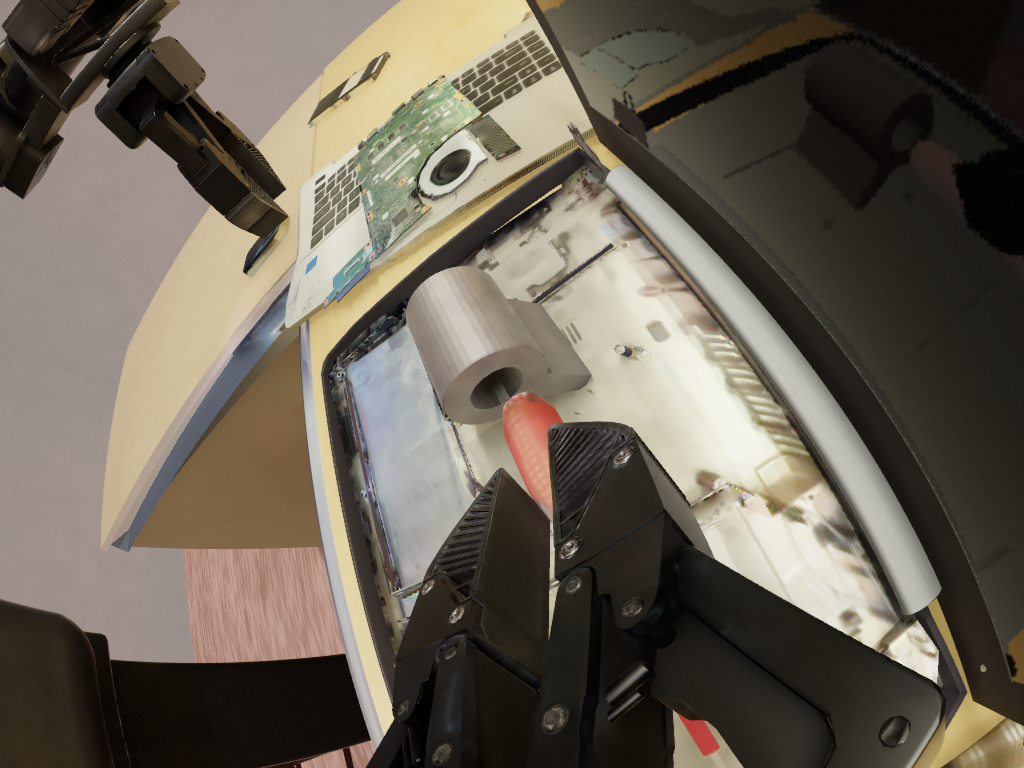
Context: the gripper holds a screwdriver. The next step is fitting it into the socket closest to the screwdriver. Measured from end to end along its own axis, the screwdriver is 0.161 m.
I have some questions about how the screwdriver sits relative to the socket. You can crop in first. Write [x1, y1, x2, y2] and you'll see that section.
[400, 320, 590, 510]
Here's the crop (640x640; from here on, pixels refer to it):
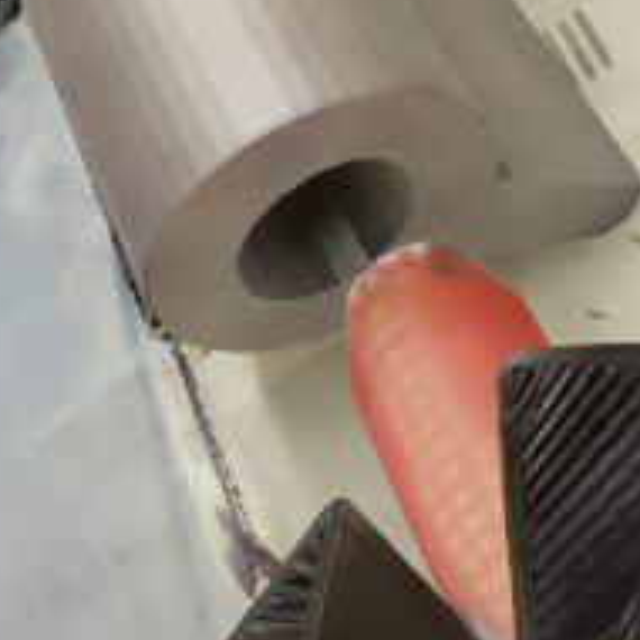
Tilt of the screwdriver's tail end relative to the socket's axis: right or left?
Left
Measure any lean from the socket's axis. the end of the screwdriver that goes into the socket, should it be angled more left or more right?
left
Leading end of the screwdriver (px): [397, 277]
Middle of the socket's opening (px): [328, 232]
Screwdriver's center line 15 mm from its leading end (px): [449, 376]
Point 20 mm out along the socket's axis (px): [398, 361]
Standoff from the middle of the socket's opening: 11 mm
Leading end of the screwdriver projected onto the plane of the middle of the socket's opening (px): [358, 209]
